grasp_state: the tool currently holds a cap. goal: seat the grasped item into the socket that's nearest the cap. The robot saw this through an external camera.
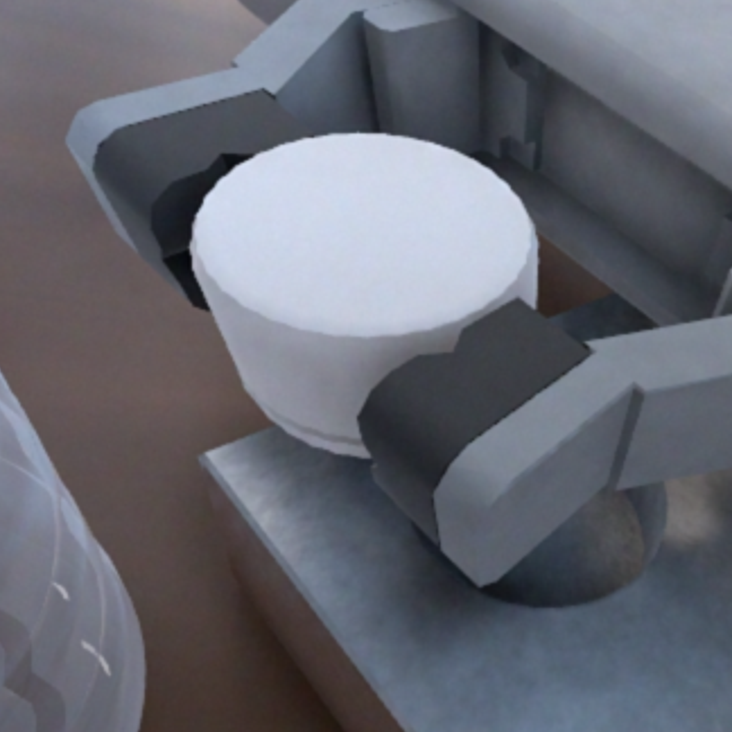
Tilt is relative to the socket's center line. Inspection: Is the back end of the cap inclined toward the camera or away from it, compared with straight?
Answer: The back end is inclined 7° toward the camera.
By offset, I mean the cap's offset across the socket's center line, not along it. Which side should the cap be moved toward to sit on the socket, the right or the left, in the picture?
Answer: right
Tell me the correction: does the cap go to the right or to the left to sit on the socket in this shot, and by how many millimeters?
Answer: To the right, 20 millimeters
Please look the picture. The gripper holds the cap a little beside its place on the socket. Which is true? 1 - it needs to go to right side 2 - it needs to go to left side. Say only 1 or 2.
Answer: 1
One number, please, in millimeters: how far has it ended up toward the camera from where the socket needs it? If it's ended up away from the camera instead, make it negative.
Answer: -10 mm
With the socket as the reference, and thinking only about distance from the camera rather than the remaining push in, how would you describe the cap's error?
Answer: Further from the camera than the target
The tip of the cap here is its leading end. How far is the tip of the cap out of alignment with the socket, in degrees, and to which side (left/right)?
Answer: 6 degrees, right
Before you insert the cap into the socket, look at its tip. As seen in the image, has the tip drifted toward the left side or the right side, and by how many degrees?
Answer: The right side, 6 degrees
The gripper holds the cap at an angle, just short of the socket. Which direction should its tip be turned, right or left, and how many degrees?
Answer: Left, 6 degrees
